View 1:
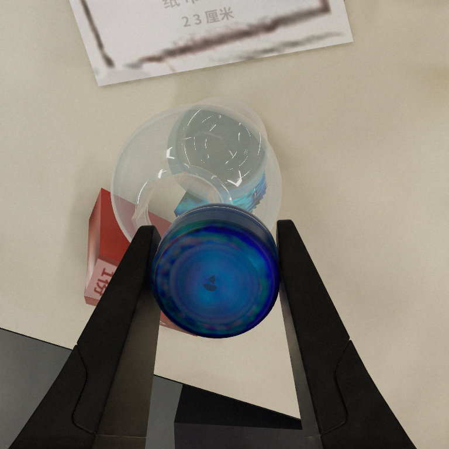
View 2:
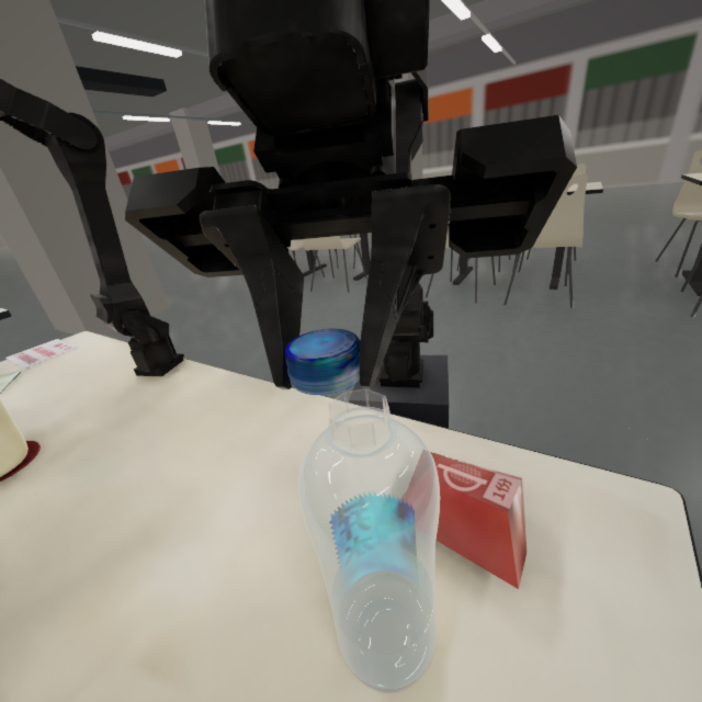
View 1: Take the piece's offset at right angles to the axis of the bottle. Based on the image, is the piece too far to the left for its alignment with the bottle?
No
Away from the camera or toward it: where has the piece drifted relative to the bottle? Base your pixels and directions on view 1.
Away from it
